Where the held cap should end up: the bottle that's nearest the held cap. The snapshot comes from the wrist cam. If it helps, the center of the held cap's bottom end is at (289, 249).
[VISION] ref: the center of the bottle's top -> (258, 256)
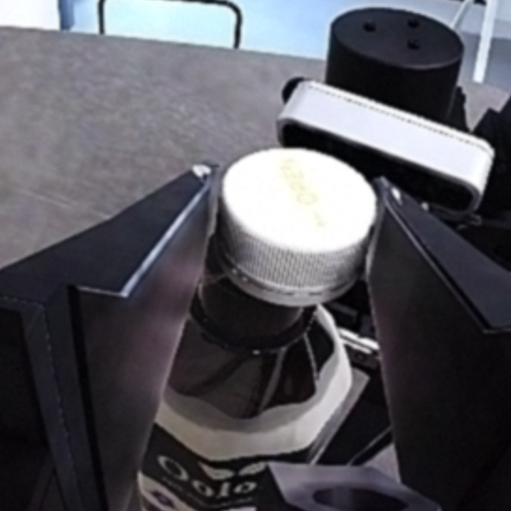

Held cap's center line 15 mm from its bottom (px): (300, 192)
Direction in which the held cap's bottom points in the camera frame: [-0.10, 0.83, 0.54]
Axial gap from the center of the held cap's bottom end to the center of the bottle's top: 9 mm
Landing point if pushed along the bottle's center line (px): (282, 279)
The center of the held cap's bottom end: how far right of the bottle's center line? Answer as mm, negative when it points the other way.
+6
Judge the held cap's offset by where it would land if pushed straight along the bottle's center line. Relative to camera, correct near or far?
Far
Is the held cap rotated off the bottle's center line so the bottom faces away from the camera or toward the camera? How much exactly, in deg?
Toward, 2°
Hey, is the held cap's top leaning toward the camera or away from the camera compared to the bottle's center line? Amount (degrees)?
Away, 2°
